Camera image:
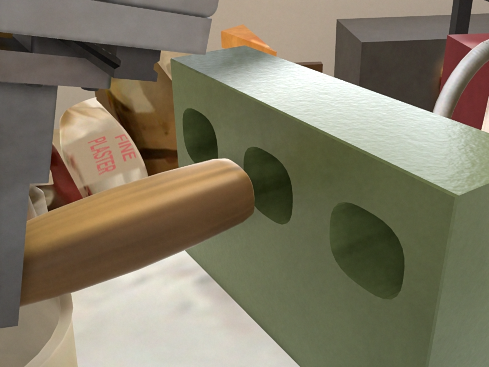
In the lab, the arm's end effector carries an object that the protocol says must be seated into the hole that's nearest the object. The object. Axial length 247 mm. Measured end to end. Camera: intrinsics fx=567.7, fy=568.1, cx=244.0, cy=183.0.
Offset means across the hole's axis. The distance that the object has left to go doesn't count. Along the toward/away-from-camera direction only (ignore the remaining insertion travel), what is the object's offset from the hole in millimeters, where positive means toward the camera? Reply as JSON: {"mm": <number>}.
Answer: {"mm": 2.0}

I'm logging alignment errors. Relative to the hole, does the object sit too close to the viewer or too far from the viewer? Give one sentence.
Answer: It sits too close to the viewer.

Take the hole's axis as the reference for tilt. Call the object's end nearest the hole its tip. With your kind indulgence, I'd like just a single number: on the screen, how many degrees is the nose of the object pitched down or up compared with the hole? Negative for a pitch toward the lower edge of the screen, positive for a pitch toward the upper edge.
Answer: +3°

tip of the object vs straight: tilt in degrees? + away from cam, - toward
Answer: -4°

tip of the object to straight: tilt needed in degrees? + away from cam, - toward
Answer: +4°

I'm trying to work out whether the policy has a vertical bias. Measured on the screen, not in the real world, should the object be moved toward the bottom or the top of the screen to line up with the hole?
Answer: Bottom

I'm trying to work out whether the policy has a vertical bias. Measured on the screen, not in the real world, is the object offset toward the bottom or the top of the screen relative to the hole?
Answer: Top
